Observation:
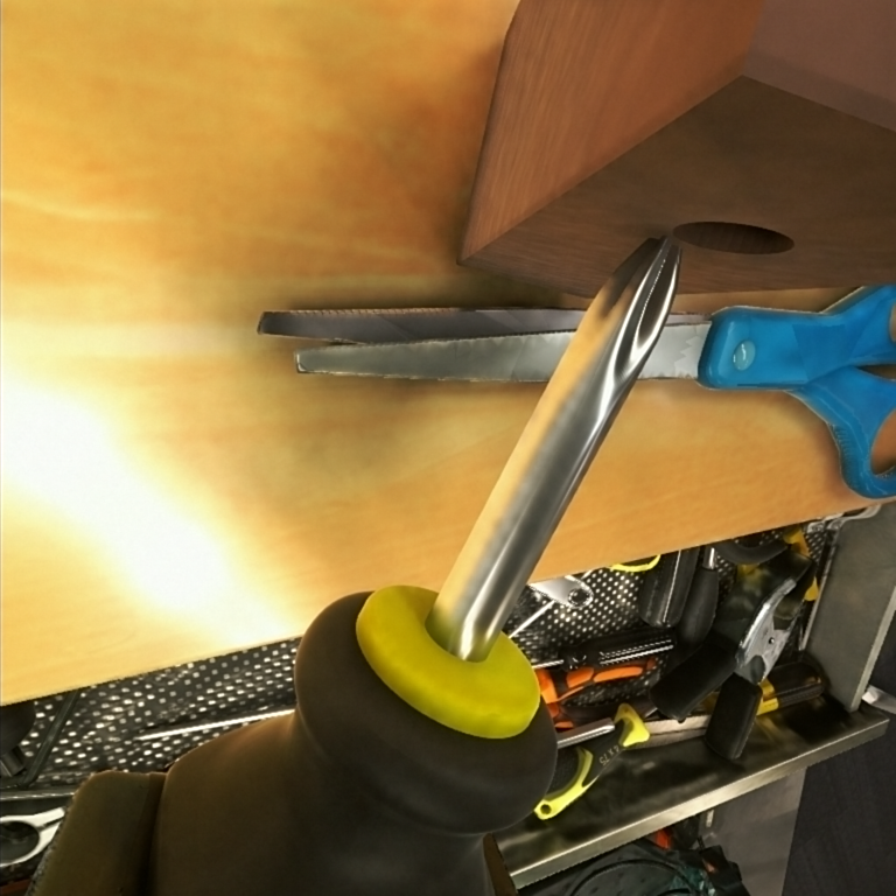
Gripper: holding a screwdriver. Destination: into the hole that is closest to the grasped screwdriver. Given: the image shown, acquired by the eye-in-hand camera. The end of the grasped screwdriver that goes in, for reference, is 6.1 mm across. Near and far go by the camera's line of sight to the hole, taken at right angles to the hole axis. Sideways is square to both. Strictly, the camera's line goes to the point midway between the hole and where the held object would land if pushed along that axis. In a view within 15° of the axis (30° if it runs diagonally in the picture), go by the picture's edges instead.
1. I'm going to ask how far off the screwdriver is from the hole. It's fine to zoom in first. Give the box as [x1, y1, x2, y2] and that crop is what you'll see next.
[446, 210, 896, 660]
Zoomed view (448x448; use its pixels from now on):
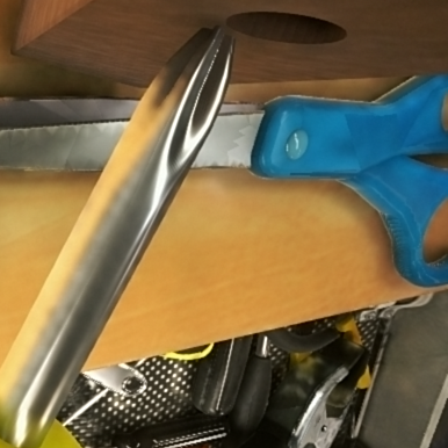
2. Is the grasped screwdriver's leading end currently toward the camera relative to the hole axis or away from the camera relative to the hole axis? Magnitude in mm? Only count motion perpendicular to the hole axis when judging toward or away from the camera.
away, 2.0 mm
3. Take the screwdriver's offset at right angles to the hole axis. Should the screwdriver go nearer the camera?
Yes
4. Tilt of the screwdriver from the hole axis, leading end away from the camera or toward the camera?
away
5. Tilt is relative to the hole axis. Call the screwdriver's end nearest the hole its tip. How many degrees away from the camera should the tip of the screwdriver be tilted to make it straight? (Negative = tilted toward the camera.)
-13°
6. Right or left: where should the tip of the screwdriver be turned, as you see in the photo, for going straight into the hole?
left
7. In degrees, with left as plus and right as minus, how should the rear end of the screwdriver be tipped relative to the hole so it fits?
-10°
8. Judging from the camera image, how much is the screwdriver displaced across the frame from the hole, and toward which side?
4.2 mm toward the left
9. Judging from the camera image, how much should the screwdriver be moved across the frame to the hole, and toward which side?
4.2 mm toward the right
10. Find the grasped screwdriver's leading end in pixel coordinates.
[218, 34]
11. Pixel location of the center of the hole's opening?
[282, 28]
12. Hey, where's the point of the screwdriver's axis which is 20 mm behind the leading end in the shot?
[98, 256]
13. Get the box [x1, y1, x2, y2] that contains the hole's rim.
[225, 11, 347, 43]
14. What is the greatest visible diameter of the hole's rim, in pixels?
123 px
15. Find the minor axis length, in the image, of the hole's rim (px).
30 px
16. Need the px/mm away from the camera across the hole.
4.0
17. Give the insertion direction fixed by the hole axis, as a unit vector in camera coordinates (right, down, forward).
[0.22, -0.94, -0.26]
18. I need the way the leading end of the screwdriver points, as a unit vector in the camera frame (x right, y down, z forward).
[0.45, -0.89, -0.10]
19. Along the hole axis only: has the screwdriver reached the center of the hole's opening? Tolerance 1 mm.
yes
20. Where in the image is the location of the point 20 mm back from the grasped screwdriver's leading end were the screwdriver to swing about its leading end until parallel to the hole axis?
[142, 266]
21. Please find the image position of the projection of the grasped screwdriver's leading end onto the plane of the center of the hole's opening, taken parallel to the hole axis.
[220, 26]
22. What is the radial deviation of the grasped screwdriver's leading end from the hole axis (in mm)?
4.7 mm
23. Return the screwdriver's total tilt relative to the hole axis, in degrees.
16°
